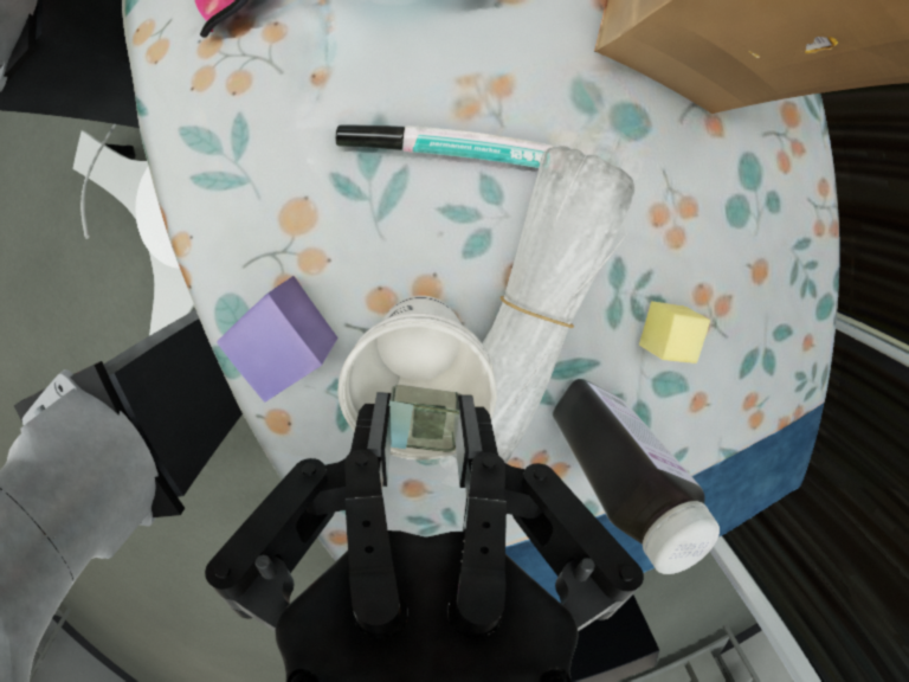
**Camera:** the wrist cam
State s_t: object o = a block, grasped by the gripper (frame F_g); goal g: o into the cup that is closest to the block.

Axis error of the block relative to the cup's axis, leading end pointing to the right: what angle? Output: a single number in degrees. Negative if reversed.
+1

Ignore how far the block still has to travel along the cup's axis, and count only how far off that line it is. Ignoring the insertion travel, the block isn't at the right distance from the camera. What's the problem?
It's too far from the camera.

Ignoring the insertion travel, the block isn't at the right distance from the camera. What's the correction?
Bring it closer to the camera.

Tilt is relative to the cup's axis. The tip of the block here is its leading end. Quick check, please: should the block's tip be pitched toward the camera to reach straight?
No

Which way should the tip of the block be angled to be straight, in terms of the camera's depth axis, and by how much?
Away from the camera, 10°

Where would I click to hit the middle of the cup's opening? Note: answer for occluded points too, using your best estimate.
(417, 398)

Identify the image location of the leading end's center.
(424, 409)

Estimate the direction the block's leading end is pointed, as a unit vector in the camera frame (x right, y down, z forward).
[-0.05, -0.49, 0.87]

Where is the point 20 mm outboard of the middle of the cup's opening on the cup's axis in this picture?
(417, 420)

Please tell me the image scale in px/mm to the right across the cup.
2.1

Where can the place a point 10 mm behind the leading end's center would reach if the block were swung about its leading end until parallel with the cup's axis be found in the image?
(424, 420)

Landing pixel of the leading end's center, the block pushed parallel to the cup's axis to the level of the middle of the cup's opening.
(424, 404)

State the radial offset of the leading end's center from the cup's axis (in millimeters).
5
